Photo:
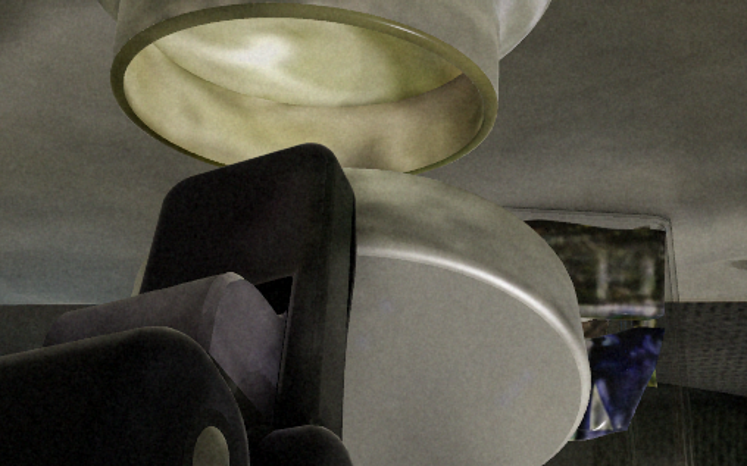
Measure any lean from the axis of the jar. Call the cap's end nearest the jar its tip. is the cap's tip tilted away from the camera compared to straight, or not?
yes
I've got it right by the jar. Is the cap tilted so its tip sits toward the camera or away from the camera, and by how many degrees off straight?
Tip away from the camera, 28°
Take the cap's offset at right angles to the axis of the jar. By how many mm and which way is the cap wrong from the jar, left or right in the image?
9.6 mm right
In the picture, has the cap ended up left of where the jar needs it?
No
